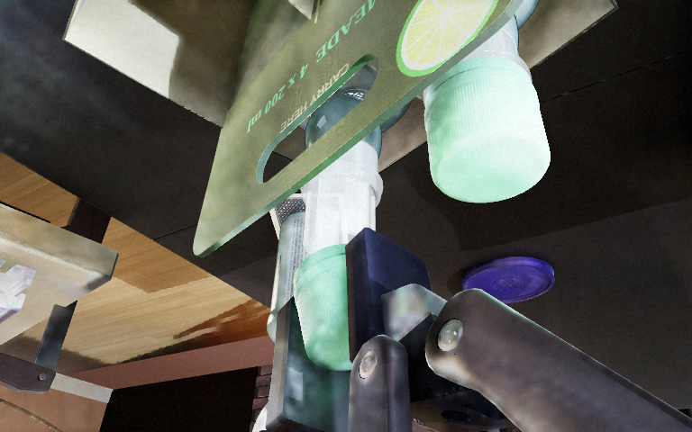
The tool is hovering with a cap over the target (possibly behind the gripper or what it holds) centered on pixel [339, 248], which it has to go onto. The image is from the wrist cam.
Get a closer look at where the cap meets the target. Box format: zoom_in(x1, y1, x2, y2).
zoom_in(260, 210, 410, 360)
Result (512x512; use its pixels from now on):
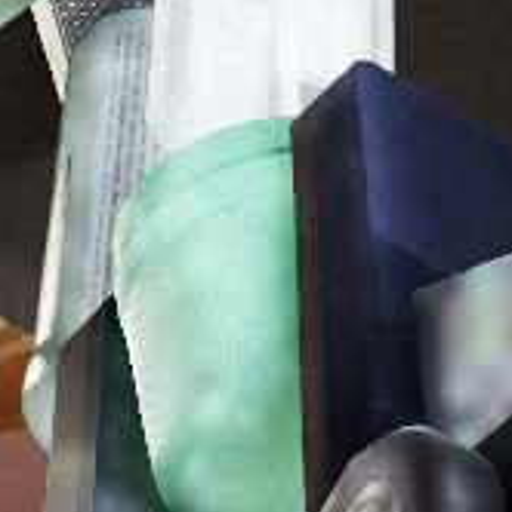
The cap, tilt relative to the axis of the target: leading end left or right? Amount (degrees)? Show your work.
Leading end at x=266, y=221
10 mm back along its center line: x=293, y=319
If it were straight, that would be at x=262, y=336
The difference has a component of 30.2 px right
At about 13.06 px/mm, that's 30.2 / 13.06 = 2.3 mm
Its tail end leans asin(2.3 / 10) = 13° that way, so its leading end points left
Answer: 13° left
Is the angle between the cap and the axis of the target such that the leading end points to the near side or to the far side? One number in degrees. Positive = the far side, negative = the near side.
13
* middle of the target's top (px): x=270, y=130
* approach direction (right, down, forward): [0.02, -0.83, 0.55]
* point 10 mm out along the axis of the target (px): x=266, y=238
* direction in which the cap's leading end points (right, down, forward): [-0.21, -0.67, 0.71]
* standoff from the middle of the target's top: 8.3 mm
